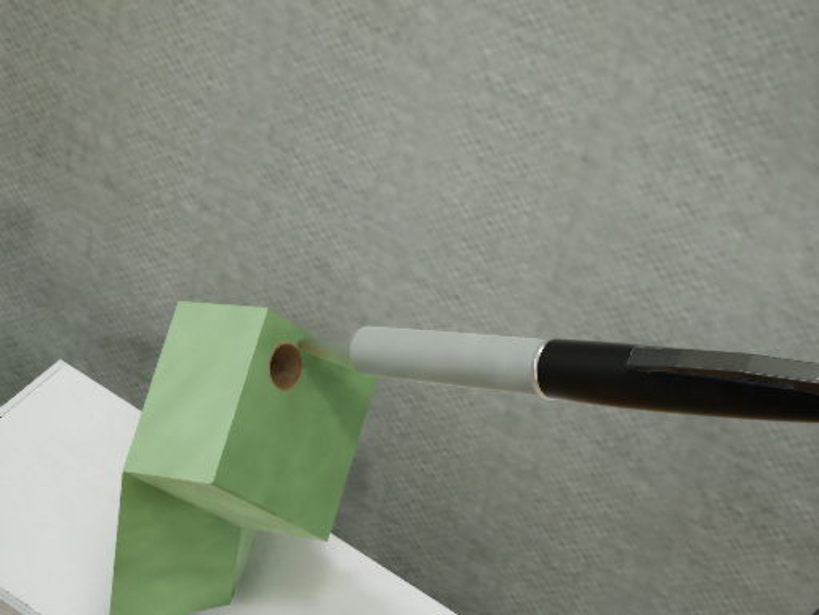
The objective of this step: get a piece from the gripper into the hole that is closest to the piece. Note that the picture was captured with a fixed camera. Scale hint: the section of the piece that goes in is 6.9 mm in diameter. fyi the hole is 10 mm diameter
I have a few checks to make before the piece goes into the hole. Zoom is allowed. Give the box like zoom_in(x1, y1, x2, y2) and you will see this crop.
zoom_in(230, 220, 410, 400)
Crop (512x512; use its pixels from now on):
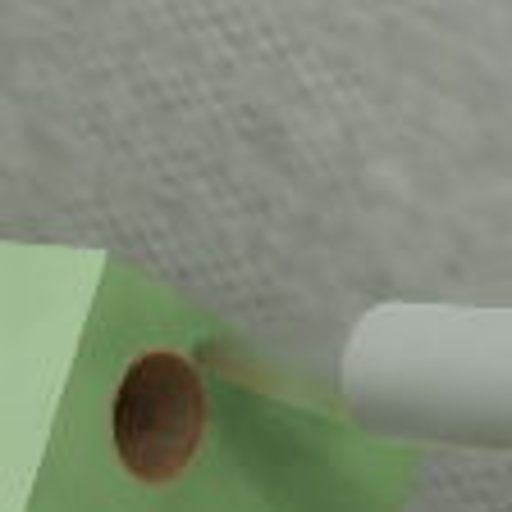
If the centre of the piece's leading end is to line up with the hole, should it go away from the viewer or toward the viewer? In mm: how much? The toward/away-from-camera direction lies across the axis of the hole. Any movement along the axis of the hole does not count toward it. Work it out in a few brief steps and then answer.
Leading end at [199, 353], hole at [158, 416]
Gap along the axis ≈ 2.5 mm
Pushed straight in, it lands at [175, 351]
Its miss has a component of 10.9 px away from the viewer
Scale that way ≈ 8.88 px/mm
Offset = 10.9 / 8.88 = 1.2 mm
So: toward, 1.2 mm
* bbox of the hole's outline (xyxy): [113, 352, 202, 481]
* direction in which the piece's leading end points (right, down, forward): [-0.76, -0.06, 0.64]
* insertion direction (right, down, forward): [-0.77, -0.05, 0.64]
